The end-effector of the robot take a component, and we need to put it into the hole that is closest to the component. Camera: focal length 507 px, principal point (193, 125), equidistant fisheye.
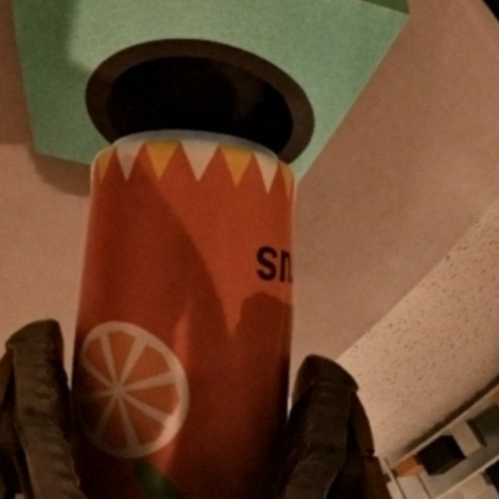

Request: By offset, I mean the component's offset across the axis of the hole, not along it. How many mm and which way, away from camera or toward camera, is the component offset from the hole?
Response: 5.2 mm toward the camera.
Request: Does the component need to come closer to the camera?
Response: No.
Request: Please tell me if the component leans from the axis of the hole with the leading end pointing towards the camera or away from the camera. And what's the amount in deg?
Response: towards, 15°
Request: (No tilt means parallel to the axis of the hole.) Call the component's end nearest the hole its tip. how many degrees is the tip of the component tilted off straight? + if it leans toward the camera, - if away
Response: +15°
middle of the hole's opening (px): (198, 122)
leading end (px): (194, 156)
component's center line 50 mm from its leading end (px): (184, 307)
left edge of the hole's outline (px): (105, 106)
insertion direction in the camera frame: [0.14, -0.80, 0.58]
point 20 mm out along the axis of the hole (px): (189, 169)
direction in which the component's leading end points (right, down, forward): [0.06, -0.93, 0.35]
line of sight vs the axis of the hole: 54°
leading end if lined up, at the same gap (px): (190, 164)
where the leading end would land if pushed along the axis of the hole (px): (201, 114)
